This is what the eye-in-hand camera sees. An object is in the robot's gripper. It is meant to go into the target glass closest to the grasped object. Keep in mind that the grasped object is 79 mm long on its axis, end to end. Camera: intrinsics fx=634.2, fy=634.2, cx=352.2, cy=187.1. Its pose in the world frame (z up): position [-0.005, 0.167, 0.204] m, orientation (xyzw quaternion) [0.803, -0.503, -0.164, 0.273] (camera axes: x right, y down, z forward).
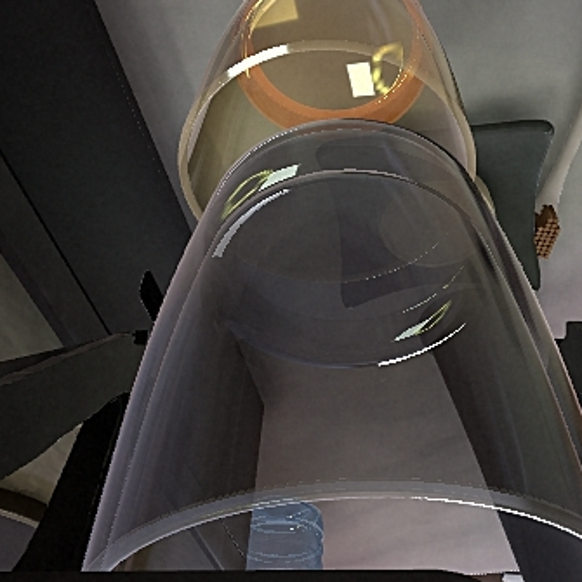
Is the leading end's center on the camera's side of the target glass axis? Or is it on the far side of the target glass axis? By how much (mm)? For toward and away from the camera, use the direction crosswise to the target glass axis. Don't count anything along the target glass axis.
far side, 4.3 mm
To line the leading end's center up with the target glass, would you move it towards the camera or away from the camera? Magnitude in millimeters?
towards, 4.3 mm
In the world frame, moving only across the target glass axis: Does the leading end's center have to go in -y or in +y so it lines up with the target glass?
+y
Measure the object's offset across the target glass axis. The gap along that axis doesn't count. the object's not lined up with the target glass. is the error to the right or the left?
to the right
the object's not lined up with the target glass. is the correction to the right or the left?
to the left
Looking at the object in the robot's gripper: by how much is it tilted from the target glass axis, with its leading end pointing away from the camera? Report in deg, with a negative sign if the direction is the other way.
+1
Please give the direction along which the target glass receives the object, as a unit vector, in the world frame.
[0.00, 0.00, -1.00]
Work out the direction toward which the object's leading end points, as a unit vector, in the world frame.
[-0.02, 0.01, -1.00]
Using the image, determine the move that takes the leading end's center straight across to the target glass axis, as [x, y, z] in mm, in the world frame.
[2.0, 5.9, 0.0]
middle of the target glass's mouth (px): (327, 179)
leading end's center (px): (346, 233)
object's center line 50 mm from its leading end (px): (352, 431)
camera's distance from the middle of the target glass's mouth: 15.3 cm
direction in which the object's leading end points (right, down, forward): [-0.03, -0.59, 0.81]
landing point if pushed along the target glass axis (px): (346, 194)
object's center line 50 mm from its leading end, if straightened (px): (347, 434)
